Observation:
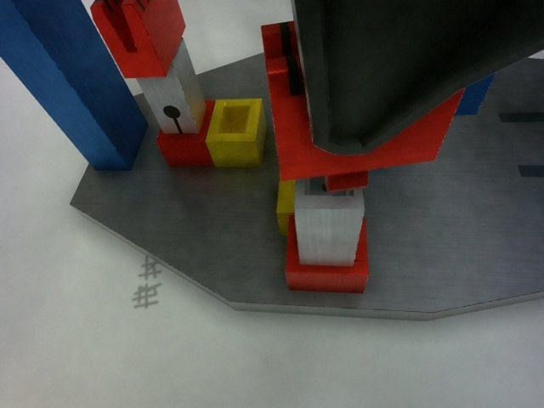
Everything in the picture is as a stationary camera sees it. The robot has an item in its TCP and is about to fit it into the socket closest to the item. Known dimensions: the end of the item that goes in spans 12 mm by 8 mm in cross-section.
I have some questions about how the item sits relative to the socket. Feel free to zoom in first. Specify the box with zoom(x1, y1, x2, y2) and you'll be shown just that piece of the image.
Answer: zoom(290, 120, 450, 280)
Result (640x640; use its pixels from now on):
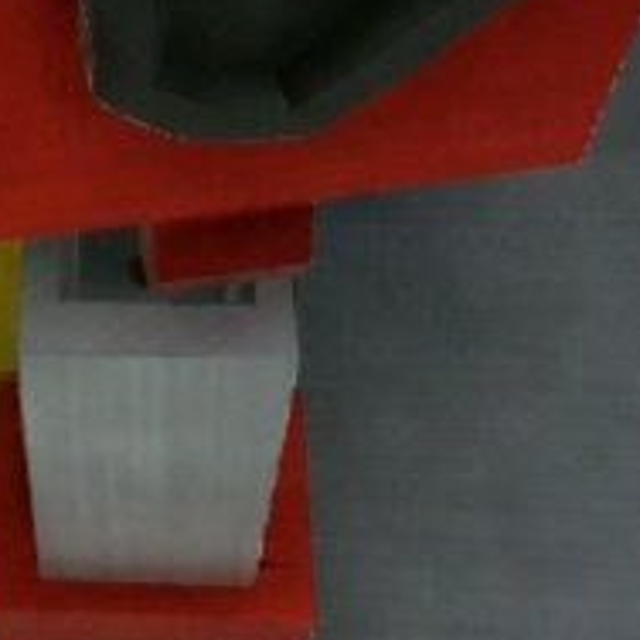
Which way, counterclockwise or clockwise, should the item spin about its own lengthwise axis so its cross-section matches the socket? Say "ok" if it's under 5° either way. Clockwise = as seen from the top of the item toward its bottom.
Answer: clockwise
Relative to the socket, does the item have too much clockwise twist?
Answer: No.
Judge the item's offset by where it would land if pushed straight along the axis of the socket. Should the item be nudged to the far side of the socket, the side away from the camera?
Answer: Yes
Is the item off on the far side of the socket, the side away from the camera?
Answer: No
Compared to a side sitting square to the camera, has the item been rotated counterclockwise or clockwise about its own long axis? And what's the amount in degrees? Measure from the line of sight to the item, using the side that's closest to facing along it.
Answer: 17° counterclockwise
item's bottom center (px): [219, 265]
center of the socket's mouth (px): [155, 246]
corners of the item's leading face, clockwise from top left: [139, 249], [286, 229], [302, 282], [151, 303]
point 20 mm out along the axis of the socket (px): [162, 75]
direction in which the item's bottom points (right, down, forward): [0.10, 0.56, 0.82]
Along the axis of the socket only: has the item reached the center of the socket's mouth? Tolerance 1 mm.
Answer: yes
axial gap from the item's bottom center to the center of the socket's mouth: 1 mm
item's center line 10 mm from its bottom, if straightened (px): [227, 186]
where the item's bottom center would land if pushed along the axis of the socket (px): [219, 270]
